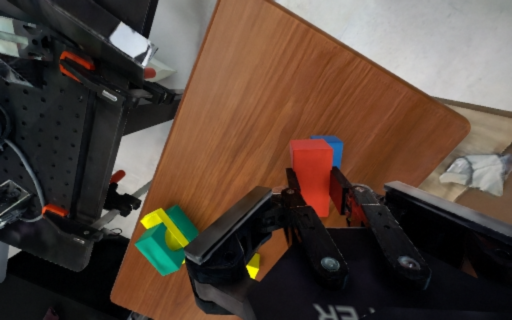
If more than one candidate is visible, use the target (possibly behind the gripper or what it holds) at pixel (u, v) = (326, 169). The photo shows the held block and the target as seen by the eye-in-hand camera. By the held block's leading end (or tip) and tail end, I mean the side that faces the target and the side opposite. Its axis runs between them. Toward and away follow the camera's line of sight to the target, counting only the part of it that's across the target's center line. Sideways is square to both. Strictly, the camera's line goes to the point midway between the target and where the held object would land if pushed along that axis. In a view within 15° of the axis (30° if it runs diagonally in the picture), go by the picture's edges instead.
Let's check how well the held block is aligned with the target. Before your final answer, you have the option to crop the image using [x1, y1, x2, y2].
[250, 80, 380, 210]
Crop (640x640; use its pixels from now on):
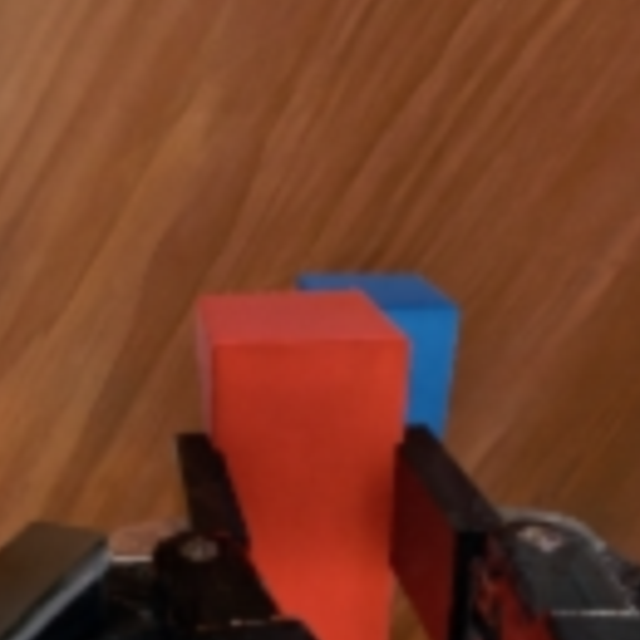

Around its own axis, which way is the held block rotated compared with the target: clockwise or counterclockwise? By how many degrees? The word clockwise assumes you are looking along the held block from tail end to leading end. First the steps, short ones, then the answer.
Across its leading end, its midline runs from [195, 448] to [354, 444]
Matched to the target, that would run from [195, 446] to [354, 446]
So it's rolled about 2° counterclockwise
So: counterclockwise, 2 deg

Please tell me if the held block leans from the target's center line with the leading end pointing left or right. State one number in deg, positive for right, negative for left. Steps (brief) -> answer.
Leading end at [274, 446]
20 mm back along its center line: [294, 494]
If it were straight, that would be at [292, 493]
The difference has a component of 0.7 px right
At about 6.03 px/mm, that's 0.7 / 6.03 = 0.1 mm
Its tail end leans asin(0.1 / 20) = 0° that way
So: 0

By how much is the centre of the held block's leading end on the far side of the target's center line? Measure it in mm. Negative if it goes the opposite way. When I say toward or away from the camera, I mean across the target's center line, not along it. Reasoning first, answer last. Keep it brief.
Leading end at [274, 446], target at [377, 439]
Gap along the axis ≈ 30.6 mm
Pushed straight on, it lands at [252, 390]
Its miss has a component of 99.0 px closer to the camera
Scale that way ≈ 4.24 px/mm
Offset = 99.0 / 4.24 = 23.3 mm
So: -23.3

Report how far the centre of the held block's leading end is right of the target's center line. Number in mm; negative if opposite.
-18.4

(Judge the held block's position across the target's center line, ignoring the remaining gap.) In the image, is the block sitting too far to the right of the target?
No

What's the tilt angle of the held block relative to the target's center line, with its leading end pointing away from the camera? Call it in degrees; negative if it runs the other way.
-1

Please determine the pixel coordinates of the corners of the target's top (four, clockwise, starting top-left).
[320, 306], [463, 305], [429, 562], [299, 560]

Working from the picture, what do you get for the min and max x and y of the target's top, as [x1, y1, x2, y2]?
[299, 305, 463, 562]

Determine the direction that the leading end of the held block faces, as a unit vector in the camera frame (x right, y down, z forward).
[0.06, -0.35, 0.93]
